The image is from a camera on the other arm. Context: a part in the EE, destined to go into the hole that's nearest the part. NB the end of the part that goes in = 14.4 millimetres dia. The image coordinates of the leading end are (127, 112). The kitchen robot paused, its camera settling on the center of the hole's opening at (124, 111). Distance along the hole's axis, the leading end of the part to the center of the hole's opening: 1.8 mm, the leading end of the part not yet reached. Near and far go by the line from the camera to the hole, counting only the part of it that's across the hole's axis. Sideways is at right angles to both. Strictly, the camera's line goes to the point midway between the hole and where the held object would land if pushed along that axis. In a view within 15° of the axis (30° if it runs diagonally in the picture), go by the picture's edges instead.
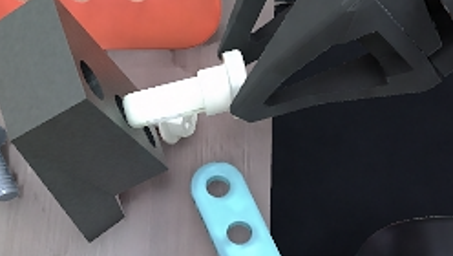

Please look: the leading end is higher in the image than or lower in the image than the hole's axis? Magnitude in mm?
lower, 1.0 mm
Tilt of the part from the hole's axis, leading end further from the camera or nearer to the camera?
nearer
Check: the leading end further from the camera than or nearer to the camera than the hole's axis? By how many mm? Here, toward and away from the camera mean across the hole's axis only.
Can't tell exactly from this view: probably between 14.0 mm nearer and 0.0 mm. I'd look again from closer, or from another side.
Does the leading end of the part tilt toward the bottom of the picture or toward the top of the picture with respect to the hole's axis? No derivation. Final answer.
up
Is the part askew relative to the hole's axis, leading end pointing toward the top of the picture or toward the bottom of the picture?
up
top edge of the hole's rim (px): (115, 94)
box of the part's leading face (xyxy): [121, 96, 132, 128]
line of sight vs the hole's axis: 75°
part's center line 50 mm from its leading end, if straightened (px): (225, 60)
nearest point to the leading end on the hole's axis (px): (127, 109)
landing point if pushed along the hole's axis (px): (123, 114)
